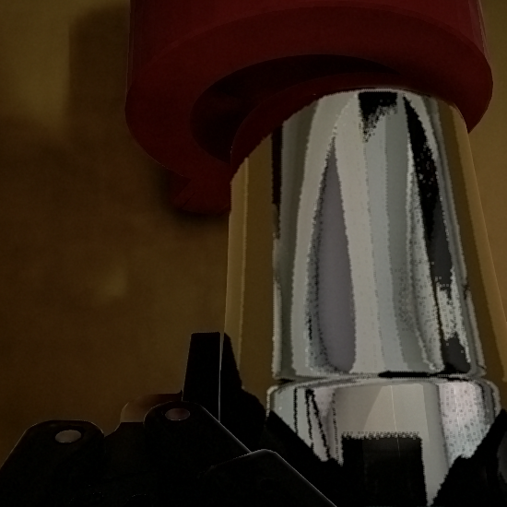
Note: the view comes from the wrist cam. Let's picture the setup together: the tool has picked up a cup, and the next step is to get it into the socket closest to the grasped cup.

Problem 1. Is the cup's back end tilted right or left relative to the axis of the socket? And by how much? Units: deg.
1° right

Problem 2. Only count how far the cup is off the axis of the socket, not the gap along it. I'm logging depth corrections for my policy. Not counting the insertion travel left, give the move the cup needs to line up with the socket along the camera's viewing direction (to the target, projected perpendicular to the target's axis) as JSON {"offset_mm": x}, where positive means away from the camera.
{"offset_mm": 2.3}
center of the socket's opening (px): (302, 123)
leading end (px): (343, 128)
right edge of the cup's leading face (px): (452, 117)
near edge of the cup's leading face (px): (343, 68)
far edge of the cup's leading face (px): (343, 173)
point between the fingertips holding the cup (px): (349, 356)
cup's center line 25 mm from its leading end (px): (350, 218)
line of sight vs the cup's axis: 61°
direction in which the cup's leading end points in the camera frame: [-0.01, -0.95, 0.31]
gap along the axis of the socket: 3.8 mm
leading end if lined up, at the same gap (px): (303, 136)
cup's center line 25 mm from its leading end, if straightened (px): (349, 219)
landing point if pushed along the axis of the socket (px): (342, 115)
